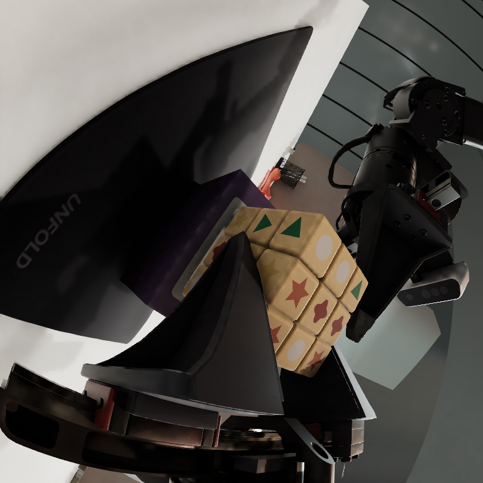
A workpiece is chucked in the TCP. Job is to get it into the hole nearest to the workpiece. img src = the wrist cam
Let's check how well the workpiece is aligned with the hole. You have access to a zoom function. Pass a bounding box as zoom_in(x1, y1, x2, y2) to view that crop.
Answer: zoom_in(120, 110, 410, 400)
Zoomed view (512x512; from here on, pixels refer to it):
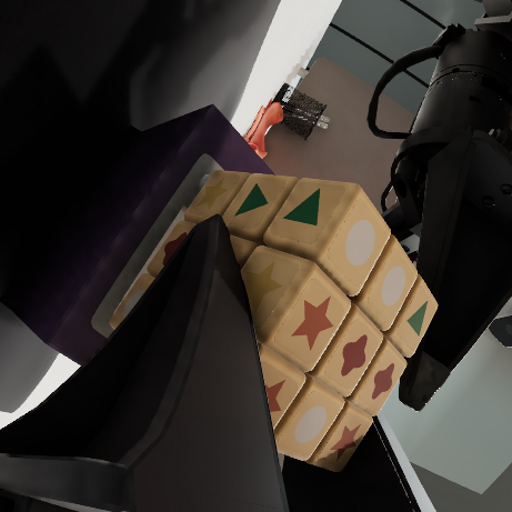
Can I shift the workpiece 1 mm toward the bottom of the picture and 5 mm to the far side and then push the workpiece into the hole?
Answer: Not yet. Tilt the workpiece's tail end 10 deg toward the top of the picture and 2 deg to the far side, pivoting on its leading end. Turn it 3 deg clockwise, as seen from its tail end. Then make that move, and push it straight in.
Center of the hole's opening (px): [219, 290]
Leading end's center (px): [221, 289]
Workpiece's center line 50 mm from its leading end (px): [330, 344]
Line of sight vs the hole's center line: 38 deg
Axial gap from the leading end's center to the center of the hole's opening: 7 mm
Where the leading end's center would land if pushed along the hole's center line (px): [208, 287]
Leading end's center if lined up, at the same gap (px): [231, 293]
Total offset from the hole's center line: 5 mm
